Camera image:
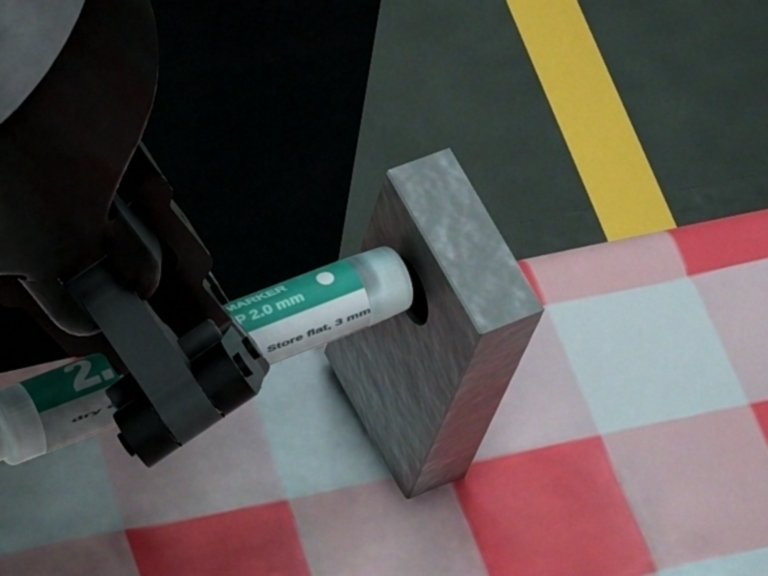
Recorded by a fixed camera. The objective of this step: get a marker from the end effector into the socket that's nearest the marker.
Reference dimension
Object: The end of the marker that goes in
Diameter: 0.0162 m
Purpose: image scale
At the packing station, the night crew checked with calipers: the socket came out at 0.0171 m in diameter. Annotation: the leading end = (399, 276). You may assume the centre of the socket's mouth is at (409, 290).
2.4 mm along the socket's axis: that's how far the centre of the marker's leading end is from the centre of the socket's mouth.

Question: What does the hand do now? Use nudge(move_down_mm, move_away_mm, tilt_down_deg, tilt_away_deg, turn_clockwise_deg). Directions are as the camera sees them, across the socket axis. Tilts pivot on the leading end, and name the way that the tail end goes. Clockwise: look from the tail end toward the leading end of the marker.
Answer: nudge(3.8, 3.2, 0, 0, 0)
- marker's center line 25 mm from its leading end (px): (302, 313)
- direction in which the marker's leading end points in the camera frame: [0.87, -0.34, 0.36]
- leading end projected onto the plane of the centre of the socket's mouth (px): (408, 272)
